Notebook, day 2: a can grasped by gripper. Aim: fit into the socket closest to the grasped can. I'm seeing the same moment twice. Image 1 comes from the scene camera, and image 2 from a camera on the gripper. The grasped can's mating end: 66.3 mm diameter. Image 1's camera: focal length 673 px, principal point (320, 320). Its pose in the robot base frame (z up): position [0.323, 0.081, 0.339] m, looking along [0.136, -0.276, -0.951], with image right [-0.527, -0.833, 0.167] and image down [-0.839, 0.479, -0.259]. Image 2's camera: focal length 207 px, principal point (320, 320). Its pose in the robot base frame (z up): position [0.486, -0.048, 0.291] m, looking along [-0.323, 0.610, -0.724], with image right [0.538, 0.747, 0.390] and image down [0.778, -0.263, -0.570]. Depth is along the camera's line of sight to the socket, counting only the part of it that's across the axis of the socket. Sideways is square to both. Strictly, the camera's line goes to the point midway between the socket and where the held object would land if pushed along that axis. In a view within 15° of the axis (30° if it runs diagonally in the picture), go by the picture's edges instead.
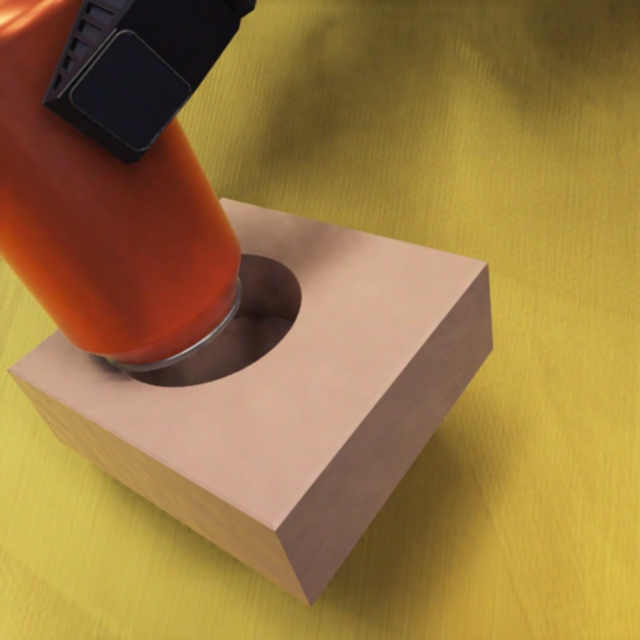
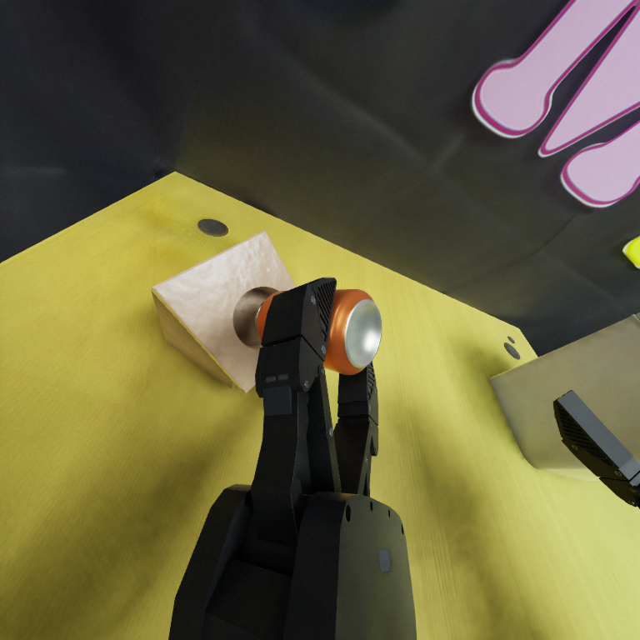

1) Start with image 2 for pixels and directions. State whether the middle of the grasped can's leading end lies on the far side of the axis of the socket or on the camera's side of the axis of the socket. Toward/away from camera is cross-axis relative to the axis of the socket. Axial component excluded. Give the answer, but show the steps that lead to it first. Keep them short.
Image 2: leading end at (276, 320), socket at (265, 318)
Image 1: leading end at (172, 314), socket at (206, 313)
Let g be the gap along the axis, d the offset away from image 2's camera, and s the offset downward in image 2
s ≈ 0.7 mm
In image 2 it looks 11.7 mm out along the axis: 0.43 g + 0.9 d = 11.7
In image 1 it looks 4.3 mm out along the axis: 0.8 g + 0.12 d + 0.58 s = 4.3
Solving: g = 3.1 mm, d = 11.5 mm
Answer: Far side

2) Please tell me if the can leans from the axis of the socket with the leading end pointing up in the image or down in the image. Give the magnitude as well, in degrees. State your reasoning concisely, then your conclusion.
Leading end at (276, 320)
50 mm back along its center line: (306, 325)
If it were straight, that would be at (302, 323)
The difference has a component of 0.8 px down in the image
At about 1.06 px/mm, that's 0.8 / 1.06 = 0.8 mm
Its back end leans asin(0.8 / 50) = 1° that way, so its leading end points up in the image
Answer: Up, 1°

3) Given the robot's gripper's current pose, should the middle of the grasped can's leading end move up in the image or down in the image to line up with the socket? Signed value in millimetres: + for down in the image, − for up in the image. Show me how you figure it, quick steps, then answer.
Leading end at (276, 320), socket at (265, 318)
Gap along the axis ≈ 3.1 mm
Pushed straight in, it lands at (275, 320)
Its miss has a component of 0.6 px down in the image
Scale that way ≈ 0.9 px/mm
Offset = 0.6 / 0.9 = 0.7 mm
Answer: -0.7

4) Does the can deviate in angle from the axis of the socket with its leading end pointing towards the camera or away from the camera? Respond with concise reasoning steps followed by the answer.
If it were straight, the can would be seen about 28° from end-on
It's seen about 35° from end-on
Its back end leans 35 - 28 = 7° away from the camera, so its leading end points towards the camera
Answer: Towards
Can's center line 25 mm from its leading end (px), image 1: (138, 261)
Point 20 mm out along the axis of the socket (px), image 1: (187, 270)
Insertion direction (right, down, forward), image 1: [0.21, 0.73, 0.65]
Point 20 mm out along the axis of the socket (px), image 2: (274, 319)
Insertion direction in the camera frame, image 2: [-0.64, -0.06, 0.76]
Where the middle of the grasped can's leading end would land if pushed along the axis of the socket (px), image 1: (175, 321)

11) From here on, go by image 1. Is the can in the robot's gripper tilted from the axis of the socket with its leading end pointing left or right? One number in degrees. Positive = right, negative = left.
+6

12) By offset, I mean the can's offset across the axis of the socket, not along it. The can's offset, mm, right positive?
-11.0 mm

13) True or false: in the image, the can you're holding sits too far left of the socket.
True
